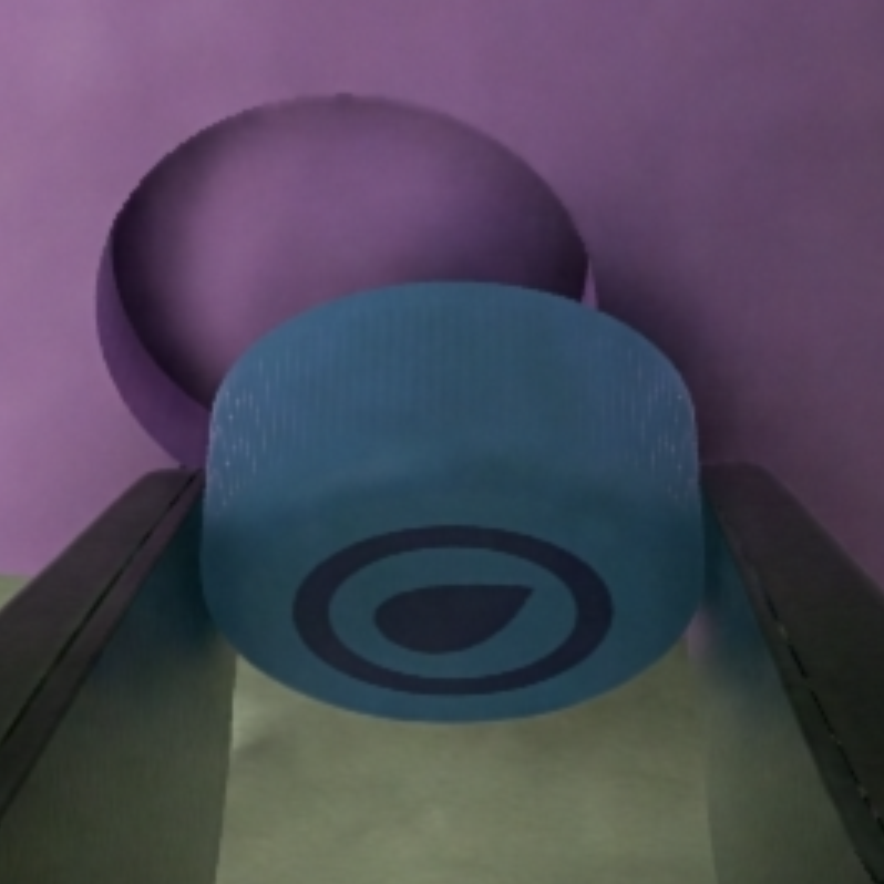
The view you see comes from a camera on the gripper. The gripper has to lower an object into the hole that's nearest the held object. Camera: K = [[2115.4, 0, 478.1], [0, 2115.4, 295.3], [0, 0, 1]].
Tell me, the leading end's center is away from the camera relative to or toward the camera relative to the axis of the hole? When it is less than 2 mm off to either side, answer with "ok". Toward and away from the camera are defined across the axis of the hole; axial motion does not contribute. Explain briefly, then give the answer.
Leading end at (453, 438), hole at (346, 320)
Gap along the axis ≈ 7.2 mm
Pushed straight in, it lands at (452, 380)
Its miss has a component of 57.4 px away from the camera
Scale that way ≈ 11.88 px/mm
Offset = 57.4 / 11.88 = 4.8 mm
Answer: Away

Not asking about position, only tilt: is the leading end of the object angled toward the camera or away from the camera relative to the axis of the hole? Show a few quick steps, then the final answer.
Leading end at (453, 438)
10 mm back along its center line: (453, 561)
If it were straight, that would be at (454, 527)
The difference has a component of 38.6 px away from the camera
At about 12.21 px/mm, that's 38.6 / 12.21 = 3.2 mm
Its tail end leans asin(3.2 / 10) = 19° that way, so its leading end points toward the camera
Answer: Toward
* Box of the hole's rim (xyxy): [95, 96, 594, 518]
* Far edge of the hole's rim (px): (344, 519)
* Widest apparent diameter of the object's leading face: 483 px
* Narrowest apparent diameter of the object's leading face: 286 px
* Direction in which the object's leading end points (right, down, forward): [-0.01, -0.76, 0.64]
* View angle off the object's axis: 54 deg
